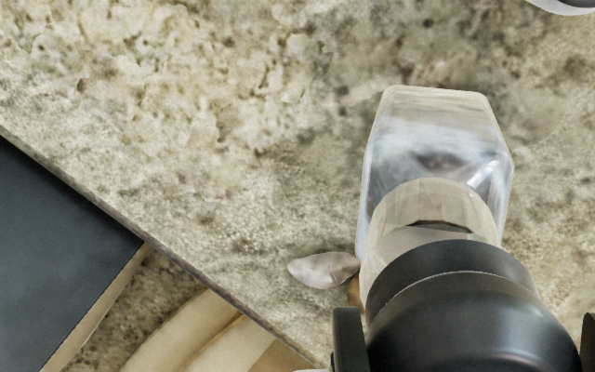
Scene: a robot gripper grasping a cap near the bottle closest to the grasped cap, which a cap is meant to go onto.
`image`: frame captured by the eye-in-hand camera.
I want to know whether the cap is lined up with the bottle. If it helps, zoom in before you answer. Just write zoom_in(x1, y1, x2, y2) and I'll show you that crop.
zoom_in(275, 52, 595, 372)
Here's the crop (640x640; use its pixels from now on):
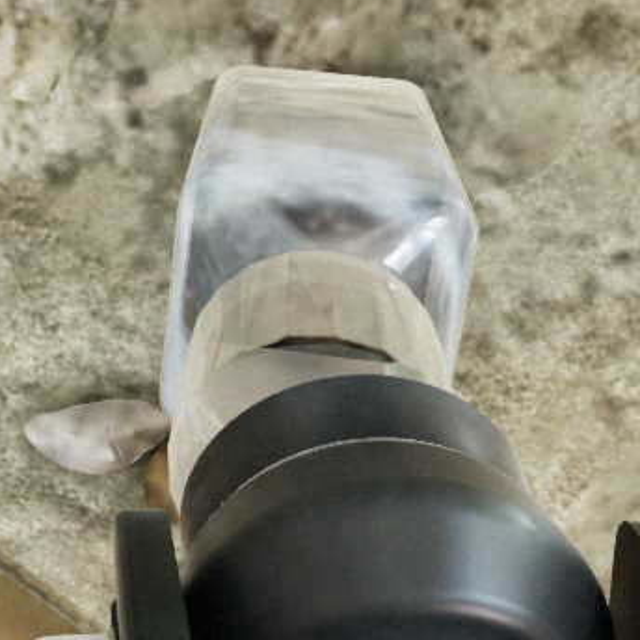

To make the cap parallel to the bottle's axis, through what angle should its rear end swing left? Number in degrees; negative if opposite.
7

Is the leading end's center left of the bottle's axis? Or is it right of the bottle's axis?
Right

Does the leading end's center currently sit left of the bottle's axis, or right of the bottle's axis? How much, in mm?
Right, 4.9 mm

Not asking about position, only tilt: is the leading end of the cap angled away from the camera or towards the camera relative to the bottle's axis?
Towards

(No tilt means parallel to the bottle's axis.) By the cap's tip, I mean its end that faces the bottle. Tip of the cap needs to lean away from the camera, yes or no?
Yes
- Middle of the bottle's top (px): [314, 476]
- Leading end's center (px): [350, 518]
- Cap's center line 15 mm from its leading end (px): [368, 591]
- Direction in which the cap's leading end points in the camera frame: [0.05, -0.46, 0.89]
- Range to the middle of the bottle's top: 20.1 cm
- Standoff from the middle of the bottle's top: 11.7 mm
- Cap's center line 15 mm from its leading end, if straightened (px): [354, 577]
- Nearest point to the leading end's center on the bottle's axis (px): [315, 516]
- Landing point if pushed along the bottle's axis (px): [348, 478]
